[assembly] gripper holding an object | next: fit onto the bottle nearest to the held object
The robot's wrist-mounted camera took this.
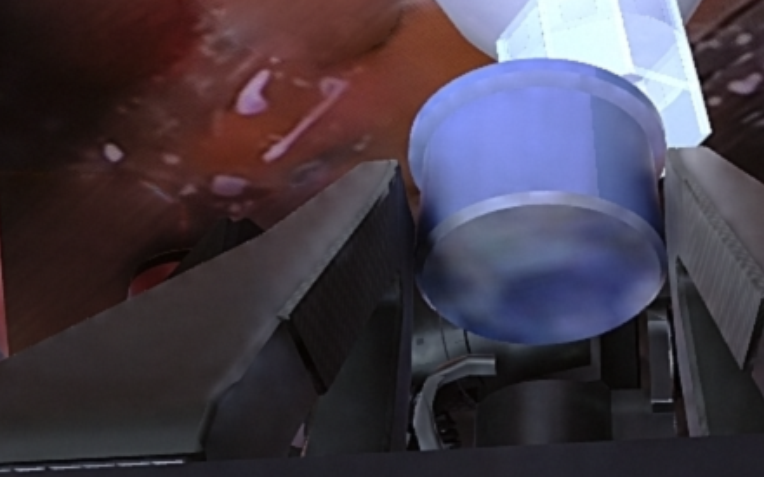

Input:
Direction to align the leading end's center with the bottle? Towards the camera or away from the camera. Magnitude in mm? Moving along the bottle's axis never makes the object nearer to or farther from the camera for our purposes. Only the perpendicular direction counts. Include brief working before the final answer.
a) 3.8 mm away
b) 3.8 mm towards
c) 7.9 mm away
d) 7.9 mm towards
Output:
Leading end at (537, 147), bottle at (611, 133)
Gap along the axis ≈ 2.8 mm
Pushed straight on, it lands at (535, 129)
Its miss has a component of 17.4 px towards the camera
Scale that way ≈ 4.55 px/mm
Offset = 17.4 / 4.55 = 3.8 mm
Answer: a

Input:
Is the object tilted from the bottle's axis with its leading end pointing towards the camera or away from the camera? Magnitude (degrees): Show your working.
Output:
Leading end at (537, 147)
20 mm back along its center line: (541, 278)
If it were straight, that would be at (559, 283)
The difference has a component of 7.2 px towards the camera
At about 4.43 px/mm, that's 7.2 / 4.43 = 1.6 mm
Its back end leans asin(1.6 / 20) = 5° that way, so its leading end points away from the camera
Answer: away, 5°

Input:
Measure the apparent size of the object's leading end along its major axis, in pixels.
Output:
255 px

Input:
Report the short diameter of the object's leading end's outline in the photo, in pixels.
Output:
166 px

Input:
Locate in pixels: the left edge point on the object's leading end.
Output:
(411, 161)

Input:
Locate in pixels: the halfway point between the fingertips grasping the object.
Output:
(537, 202)

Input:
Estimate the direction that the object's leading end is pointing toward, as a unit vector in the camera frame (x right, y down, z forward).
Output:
[-0.03, -0.65, 0.76]

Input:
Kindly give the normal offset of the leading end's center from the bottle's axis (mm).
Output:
10.5 mm
